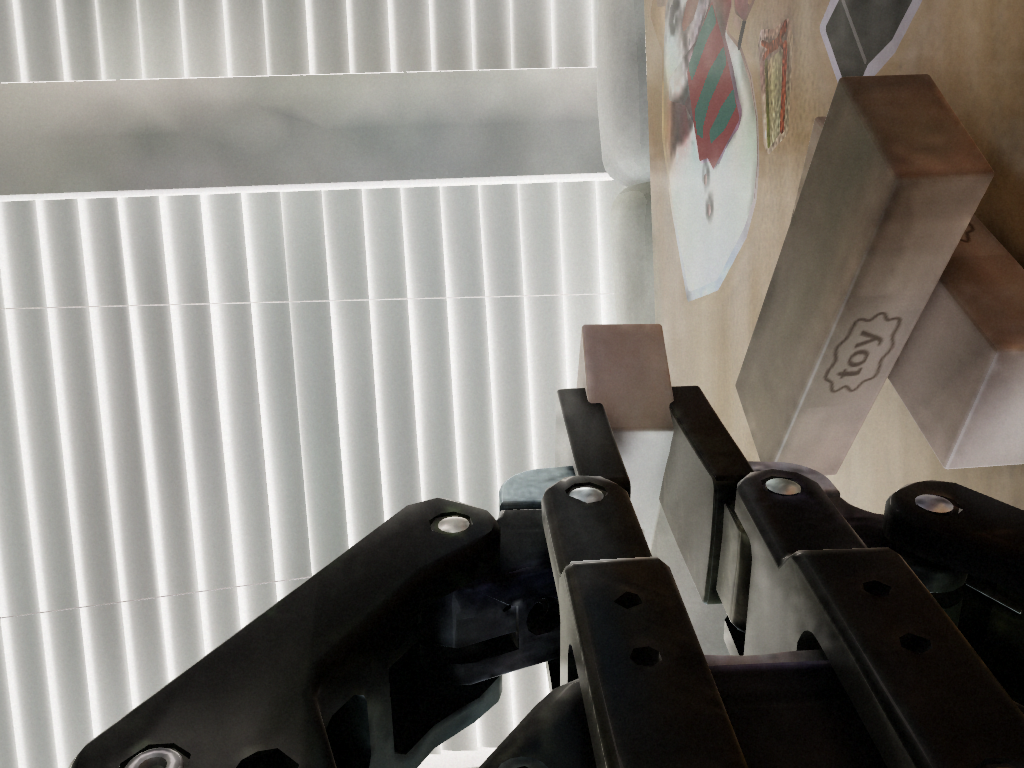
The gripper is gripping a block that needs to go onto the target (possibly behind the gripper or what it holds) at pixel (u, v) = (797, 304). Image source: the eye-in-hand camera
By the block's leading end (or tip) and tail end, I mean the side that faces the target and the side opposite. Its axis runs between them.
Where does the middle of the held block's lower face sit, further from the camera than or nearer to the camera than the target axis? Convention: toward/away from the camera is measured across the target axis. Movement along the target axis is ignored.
Further

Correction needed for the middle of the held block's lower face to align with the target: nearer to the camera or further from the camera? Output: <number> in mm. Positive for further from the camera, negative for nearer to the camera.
-31.1

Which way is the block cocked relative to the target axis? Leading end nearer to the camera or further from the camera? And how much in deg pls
Nearer, 5 degrees

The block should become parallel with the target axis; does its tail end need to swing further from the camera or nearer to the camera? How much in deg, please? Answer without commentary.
Nearer, 5 degrees

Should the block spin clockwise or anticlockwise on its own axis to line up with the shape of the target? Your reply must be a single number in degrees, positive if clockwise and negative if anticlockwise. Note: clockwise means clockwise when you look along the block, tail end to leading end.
1

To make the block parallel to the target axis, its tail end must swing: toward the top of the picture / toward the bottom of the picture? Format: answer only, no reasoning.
Down

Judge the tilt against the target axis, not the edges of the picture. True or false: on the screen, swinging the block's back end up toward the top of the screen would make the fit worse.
True

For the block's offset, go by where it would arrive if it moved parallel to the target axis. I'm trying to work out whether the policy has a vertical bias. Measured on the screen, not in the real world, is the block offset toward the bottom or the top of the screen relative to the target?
Bottom

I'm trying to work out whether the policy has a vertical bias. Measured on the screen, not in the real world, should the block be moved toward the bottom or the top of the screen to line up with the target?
Top

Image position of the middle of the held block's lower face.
(646, 493)

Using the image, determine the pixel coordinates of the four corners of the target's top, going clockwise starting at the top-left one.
(839, 71), (897, 177), (764, 483), (732, 384)

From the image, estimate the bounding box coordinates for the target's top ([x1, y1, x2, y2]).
[732, 71, 897, 483]

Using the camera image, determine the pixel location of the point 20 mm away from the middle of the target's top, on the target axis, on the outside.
(684, 309)

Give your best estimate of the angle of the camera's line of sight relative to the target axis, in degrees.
68 degrees

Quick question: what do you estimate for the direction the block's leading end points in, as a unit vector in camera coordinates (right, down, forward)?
[1.00, -0.01, 0.01]

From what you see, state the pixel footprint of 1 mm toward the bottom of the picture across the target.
5.7

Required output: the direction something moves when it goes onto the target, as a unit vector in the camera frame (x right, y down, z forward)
[0.99, -0.06, 0.09]

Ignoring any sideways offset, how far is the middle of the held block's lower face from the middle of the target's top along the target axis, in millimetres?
21.7 mm

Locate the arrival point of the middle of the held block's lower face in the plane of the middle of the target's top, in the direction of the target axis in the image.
(750, 486)
